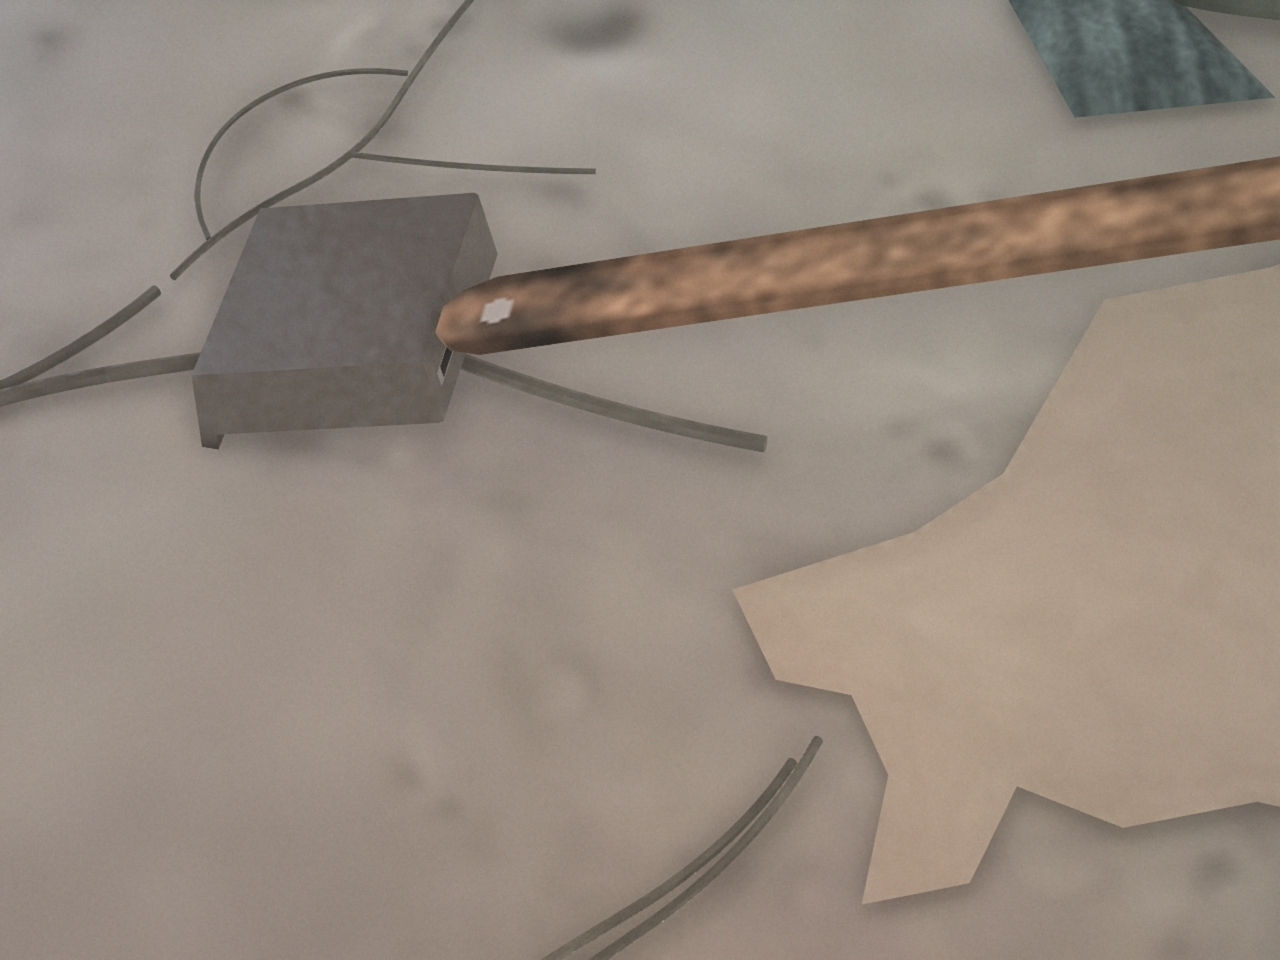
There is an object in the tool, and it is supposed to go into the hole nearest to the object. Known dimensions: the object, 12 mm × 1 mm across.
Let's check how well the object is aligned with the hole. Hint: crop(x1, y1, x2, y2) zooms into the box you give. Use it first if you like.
crop(310, 90, 820, 600)
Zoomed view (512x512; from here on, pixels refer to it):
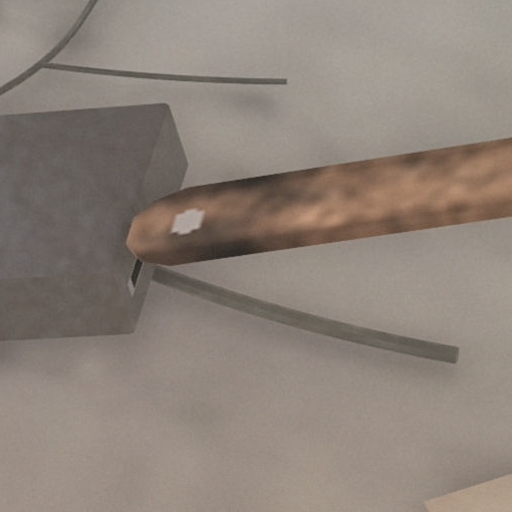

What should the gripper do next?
Swing the object's rear end 4 deg toward the bottom of the picture and 5 deg away from the viewer, pivoting on its leading end. Roll it 2 deg clockwise, as seen from its rear end. Shift the object 1.7 mm toward the bottom of the picture and 9.8 mm away from the viewer. Then slide it straight in.
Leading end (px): (131, 233)
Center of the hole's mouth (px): (144, 247)
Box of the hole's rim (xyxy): [130, 206, 157, 288]
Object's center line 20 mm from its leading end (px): (293, 209)
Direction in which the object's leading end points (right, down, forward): [-0.92, 0.12, 0.36]
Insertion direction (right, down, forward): [-0.96, 0.04, 0.28]
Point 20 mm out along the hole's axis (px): (307, 237)
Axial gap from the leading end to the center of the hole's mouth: 2.0 mm
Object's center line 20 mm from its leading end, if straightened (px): (299, 222)
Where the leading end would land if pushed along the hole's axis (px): (114, 234)
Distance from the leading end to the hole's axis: 9.9 mm
